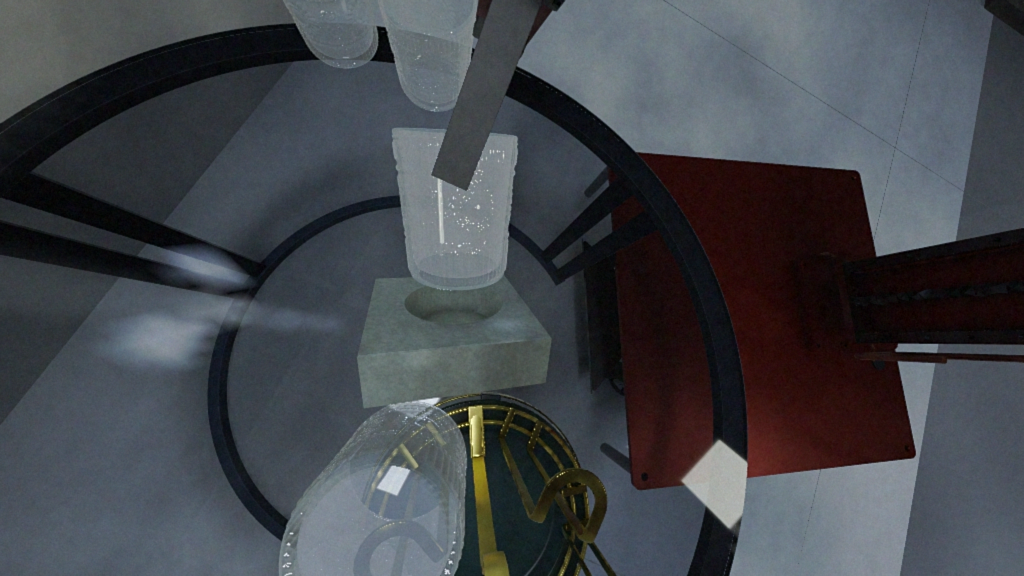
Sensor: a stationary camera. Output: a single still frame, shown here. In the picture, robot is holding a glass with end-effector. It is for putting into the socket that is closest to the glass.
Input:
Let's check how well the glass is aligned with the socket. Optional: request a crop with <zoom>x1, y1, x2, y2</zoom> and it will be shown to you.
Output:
<zoom>370, 150, 590, 370</zoom>
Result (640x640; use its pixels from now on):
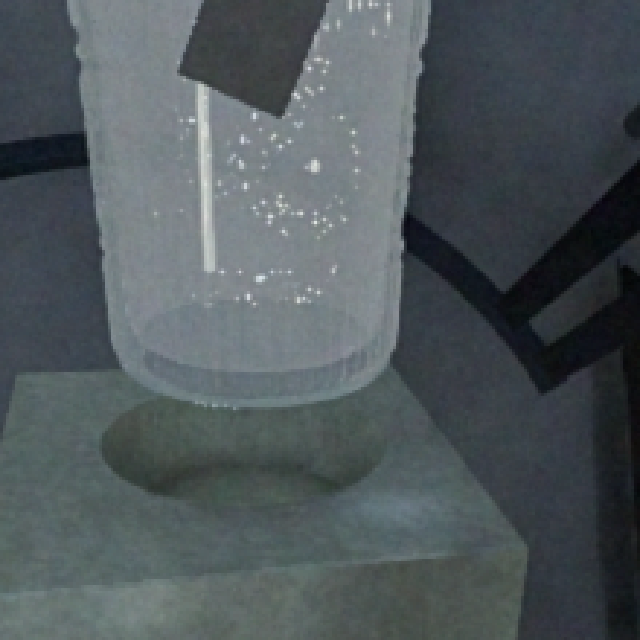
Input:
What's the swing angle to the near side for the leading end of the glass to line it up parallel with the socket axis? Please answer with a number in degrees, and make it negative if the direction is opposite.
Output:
1
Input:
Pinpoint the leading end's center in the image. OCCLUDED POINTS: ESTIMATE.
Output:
(257, 358)
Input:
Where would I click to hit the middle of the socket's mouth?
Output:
(247, 437)
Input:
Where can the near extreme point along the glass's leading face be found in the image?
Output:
(257, 411)
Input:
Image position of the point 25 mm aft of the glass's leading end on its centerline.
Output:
(256, 264)
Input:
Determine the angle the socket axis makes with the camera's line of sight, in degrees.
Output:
65
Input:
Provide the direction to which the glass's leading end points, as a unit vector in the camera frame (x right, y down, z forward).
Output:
[-0.06, 0.92, 0.39]
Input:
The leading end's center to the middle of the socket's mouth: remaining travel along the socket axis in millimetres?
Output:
20.9 mm
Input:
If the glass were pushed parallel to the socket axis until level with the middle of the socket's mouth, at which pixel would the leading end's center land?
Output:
(256, 431)
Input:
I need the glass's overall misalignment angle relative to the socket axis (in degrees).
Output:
1
